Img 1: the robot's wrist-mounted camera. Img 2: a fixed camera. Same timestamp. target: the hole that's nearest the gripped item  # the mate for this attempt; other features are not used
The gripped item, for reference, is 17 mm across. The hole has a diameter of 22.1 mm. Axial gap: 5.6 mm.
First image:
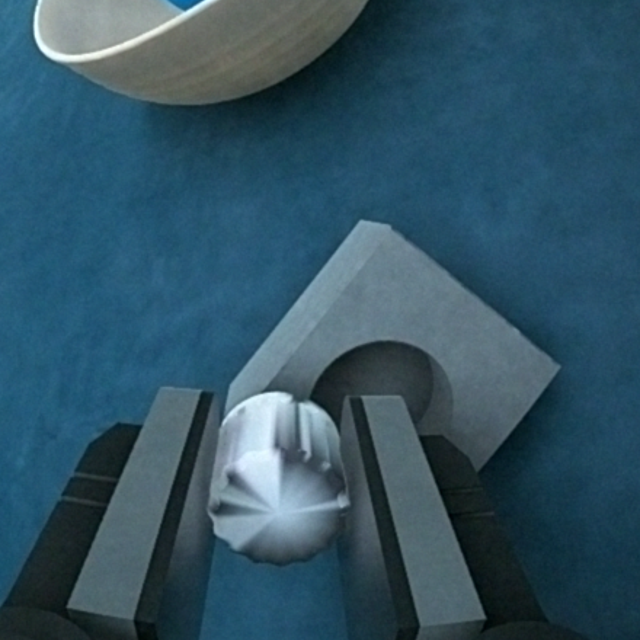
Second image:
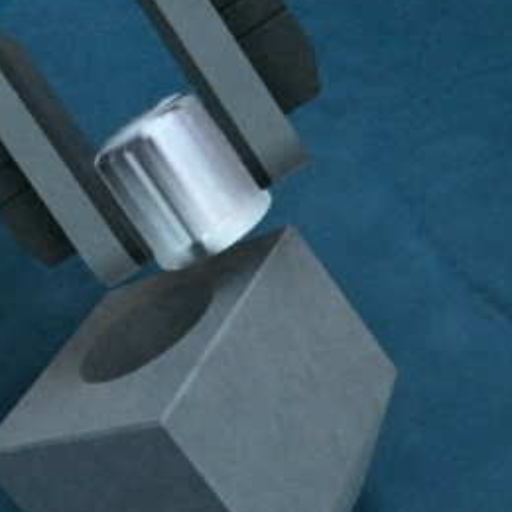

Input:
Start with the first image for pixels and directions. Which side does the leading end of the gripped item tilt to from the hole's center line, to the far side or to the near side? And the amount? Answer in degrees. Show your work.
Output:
If it were straight, the gripped item would be seen about 25° from end-on
It's seen about 23° from end-on
Its rear end leans 25 - 23 = 2° to the near side, so its leading end points to the far side
Answer: far side, 2°
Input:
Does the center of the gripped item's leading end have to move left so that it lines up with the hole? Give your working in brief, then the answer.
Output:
Leading end at (278, 450), hole at (382, 412)
Gap along the axis ≈ 5.6 mm
Pushed straight in, it lands at (277, 434)
Its miss has a component of 106.7 px left
Scale that way ≈ 6.84 px/mm
Offset = 106.7 / 6.84 = 15.6 mm
Answer: no
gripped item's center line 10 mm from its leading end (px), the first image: (278, 481)
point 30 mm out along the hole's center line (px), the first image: (440, 516)
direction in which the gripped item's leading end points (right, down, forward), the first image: [-0.06, 0.00, 1.00]
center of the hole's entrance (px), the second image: (144, 330)
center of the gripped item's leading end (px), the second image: (213, 230)
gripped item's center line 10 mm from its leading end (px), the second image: (172, 172)
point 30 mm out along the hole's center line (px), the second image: (14, 161)
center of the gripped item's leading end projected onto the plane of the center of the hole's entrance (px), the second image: (236, 262)
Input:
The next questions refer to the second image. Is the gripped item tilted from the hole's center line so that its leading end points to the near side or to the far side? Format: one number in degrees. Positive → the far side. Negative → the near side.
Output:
2
